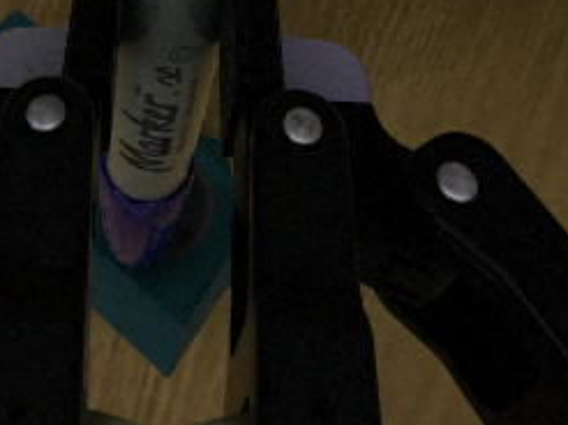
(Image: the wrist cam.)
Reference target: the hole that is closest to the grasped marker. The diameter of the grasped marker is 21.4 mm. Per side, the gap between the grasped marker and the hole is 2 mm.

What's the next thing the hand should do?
Shift the grasped marker 5 mm right and 14 mm away from the camera. Then guide it straight in.

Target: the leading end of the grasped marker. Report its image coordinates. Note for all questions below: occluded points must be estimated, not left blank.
(136, 235)

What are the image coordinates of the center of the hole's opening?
(162, 201)

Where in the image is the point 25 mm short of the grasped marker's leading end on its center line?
(142, 193)

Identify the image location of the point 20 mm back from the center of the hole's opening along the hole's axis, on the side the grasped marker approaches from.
(169, 166)

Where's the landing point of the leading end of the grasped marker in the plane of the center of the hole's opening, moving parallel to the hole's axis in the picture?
(134, 248)
